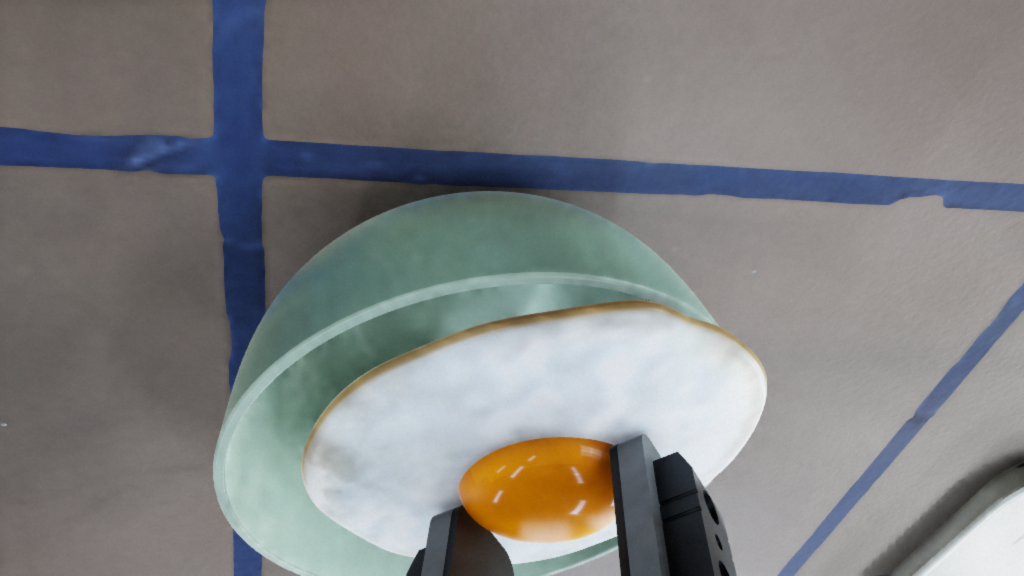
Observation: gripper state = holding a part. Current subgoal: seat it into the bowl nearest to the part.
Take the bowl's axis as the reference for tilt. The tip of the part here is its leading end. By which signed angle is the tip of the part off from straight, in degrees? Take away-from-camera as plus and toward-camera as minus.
-4.9°
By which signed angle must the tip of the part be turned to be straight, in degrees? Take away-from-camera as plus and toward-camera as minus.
+4.9°
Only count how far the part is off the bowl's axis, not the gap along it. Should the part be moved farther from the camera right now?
Yes
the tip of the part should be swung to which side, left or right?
left
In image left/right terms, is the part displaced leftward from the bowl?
No
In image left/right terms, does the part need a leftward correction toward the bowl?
Yes
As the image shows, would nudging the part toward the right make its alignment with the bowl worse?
Yes
